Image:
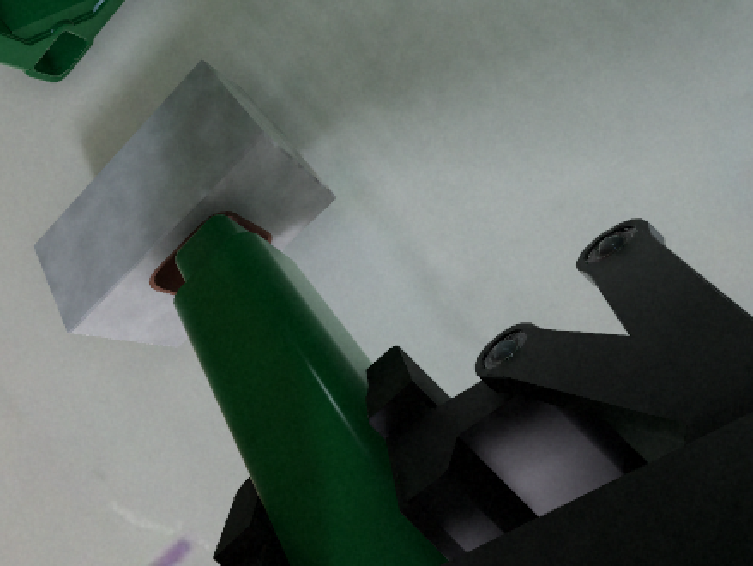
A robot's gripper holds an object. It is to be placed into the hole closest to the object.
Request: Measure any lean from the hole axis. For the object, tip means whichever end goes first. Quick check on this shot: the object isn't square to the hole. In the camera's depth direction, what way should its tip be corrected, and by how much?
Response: Toward the camera, 14°

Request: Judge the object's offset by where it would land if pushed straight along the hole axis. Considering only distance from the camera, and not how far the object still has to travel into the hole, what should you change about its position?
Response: Move it farther from the camera

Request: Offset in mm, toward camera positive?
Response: 11.4 mm
